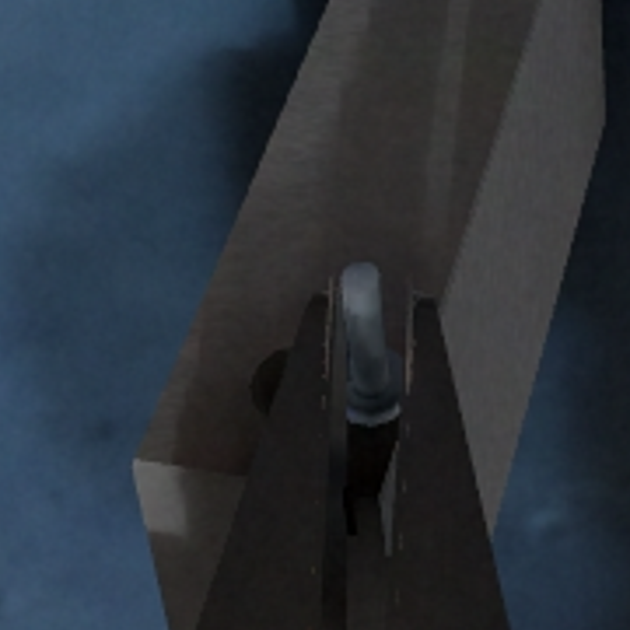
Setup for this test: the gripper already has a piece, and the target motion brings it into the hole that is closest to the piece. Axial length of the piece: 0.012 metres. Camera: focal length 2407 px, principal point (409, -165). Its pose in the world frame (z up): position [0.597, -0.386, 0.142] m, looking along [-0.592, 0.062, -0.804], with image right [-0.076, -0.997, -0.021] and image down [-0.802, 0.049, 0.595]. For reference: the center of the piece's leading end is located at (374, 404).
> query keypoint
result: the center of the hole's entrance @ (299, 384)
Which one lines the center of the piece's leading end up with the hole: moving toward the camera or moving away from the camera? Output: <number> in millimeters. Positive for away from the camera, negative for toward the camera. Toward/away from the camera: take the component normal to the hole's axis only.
3
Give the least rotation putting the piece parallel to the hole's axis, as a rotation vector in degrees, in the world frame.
[0, 5, 1]
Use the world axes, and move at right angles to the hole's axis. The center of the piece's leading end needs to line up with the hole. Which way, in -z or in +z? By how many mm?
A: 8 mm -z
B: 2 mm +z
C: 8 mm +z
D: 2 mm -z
D
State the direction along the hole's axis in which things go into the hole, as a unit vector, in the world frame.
[-1.00, 0.00, 0.00]
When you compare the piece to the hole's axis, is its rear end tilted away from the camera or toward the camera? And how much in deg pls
5° toward
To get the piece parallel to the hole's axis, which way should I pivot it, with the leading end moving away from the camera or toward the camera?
toward
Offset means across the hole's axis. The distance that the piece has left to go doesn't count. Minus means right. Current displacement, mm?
-4 mm
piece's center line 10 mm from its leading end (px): (361, 293)
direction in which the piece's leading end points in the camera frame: [0.06, 0.75, 0.66]
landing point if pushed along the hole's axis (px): (375, 413)
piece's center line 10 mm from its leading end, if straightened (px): (358, 281)
